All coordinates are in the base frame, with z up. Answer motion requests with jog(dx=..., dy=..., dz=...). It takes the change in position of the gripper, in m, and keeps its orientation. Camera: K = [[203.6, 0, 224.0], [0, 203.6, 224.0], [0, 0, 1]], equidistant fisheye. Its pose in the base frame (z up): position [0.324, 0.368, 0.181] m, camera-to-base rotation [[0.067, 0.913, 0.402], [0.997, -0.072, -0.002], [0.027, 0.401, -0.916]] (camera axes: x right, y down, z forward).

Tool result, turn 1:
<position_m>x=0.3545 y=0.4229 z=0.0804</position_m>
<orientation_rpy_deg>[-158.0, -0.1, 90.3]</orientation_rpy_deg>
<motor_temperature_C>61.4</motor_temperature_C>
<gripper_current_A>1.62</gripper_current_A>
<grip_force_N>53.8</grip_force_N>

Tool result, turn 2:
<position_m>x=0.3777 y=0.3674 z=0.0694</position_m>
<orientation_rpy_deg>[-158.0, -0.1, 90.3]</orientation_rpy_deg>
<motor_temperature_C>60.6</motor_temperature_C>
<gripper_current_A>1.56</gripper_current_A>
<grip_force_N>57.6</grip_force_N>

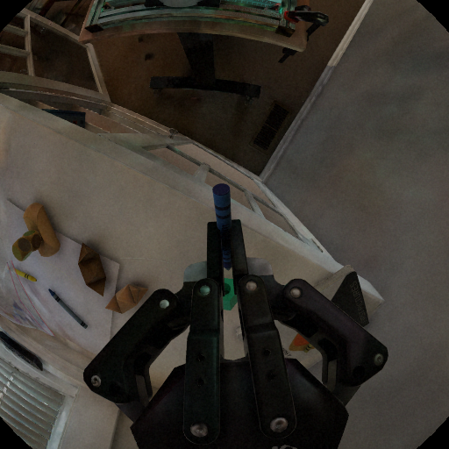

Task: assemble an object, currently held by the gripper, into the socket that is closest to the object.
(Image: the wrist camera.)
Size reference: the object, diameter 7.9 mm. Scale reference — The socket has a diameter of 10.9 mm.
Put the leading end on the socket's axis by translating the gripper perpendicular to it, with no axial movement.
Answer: jog(dx=0.0044, dy=-0.0045, dz=0.0073)
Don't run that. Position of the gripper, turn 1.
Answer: x=0.3545 y=0.4229 z=0.0804
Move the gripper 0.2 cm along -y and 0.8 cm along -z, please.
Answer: jog(dx=0.0000, dy=-0.0020, dz=-0.0080)
